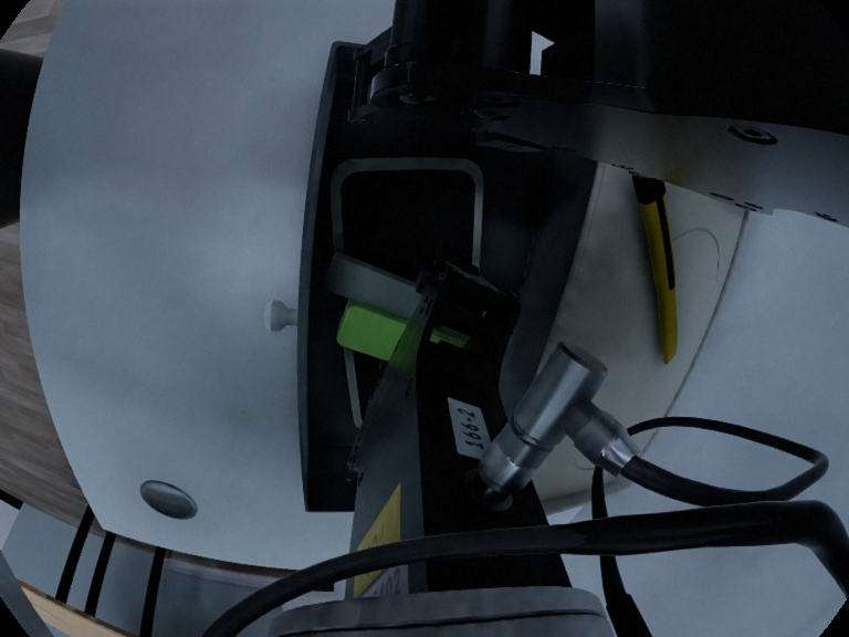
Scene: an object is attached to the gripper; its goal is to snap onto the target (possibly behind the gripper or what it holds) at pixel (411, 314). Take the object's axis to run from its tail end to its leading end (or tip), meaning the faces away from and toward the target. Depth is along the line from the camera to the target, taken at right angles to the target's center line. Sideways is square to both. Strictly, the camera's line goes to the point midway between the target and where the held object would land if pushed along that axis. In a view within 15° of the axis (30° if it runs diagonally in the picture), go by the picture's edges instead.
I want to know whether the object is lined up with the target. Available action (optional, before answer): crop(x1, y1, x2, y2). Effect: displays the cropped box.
crop(180, 40, 640, 500)
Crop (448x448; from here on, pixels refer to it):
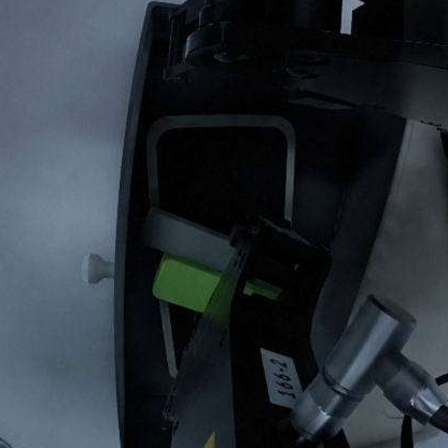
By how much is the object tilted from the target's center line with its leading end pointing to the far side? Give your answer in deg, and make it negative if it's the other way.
4
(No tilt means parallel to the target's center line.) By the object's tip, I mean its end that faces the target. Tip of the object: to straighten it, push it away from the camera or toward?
Toward
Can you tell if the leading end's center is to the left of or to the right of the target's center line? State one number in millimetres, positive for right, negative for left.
0.4
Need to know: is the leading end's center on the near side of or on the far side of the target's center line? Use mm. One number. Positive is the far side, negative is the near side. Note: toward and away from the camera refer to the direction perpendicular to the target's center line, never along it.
0.8
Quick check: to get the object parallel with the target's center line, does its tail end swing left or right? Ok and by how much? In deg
4° right
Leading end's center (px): (229, 274)
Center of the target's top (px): (225, 267)
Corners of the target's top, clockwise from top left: (144, 117), (298, 116), (280, 368), (170, 385)
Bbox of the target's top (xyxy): [144, 116, 298, 385]
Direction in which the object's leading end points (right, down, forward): [-0.15, -0.40, 0.90]
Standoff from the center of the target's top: 7.4 mm
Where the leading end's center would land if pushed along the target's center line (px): (226, 268)
